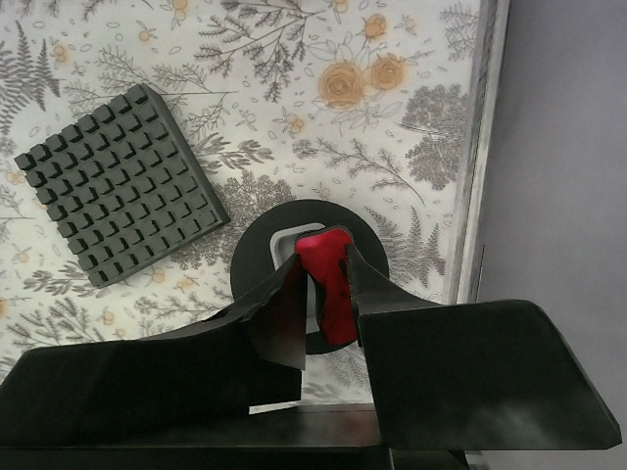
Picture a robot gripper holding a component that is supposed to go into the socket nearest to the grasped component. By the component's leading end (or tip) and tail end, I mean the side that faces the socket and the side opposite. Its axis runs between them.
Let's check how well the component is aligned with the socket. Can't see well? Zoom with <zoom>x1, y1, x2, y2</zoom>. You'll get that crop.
<zoom>230, 150, 440, 360</zoom>
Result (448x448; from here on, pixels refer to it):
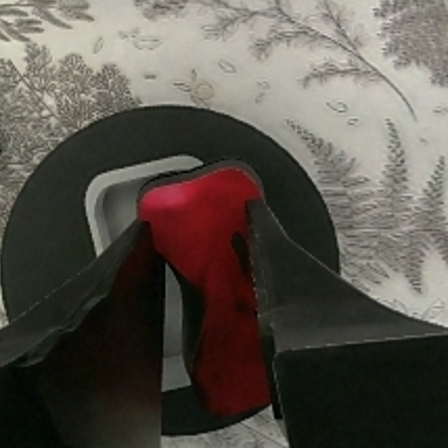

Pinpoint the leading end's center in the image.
(220, 271)

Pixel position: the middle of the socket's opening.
(168, 276)

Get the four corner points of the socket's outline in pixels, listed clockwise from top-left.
(87, 189), (203, 163), (248, 361), (136, 384)

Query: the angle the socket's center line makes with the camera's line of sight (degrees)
17

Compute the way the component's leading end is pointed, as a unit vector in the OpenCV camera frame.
[0.03, -0.19, 0.98]

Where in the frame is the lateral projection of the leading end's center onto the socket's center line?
(167, 289)

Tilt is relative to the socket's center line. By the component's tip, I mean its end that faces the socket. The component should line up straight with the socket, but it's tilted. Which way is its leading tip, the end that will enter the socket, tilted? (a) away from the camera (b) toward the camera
b

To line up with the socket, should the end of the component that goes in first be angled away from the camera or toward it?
away

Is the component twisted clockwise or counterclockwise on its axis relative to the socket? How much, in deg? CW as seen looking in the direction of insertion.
3° counterclockwise

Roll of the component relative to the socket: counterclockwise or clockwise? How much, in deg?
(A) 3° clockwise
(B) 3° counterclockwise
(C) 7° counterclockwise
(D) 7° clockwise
B

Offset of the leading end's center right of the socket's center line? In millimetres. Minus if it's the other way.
18.5

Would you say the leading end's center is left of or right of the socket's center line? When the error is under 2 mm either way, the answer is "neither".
right

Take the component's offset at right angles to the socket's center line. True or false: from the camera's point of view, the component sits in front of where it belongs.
True

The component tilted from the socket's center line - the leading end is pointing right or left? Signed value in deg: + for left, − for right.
-1
